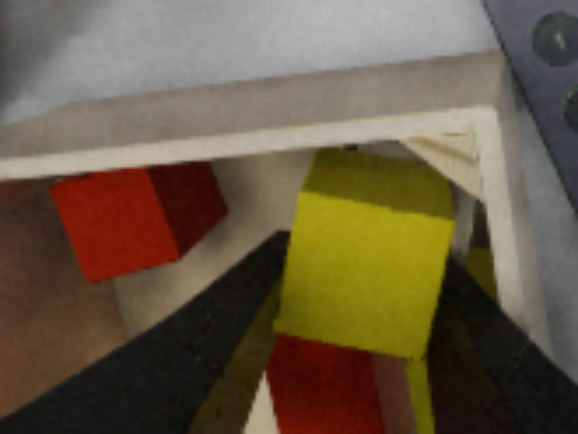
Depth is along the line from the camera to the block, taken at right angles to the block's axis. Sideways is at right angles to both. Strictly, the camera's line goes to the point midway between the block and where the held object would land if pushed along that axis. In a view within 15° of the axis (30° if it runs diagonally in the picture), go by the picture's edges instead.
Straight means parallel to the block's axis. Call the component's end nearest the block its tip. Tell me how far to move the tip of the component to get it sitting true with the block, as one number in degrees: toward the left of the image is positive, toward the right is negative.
-9°
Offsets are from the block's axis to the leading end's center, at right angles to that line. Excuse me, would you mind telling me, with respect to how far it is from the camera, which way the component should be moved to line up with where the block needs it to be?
Nearer the camera
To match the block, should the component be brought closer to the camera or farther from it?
Closer
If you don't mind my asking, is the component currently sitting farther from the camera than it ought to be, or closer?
farther
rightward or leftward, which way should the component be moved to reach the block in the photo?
rightward
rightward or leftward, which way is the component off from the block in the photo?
leftward
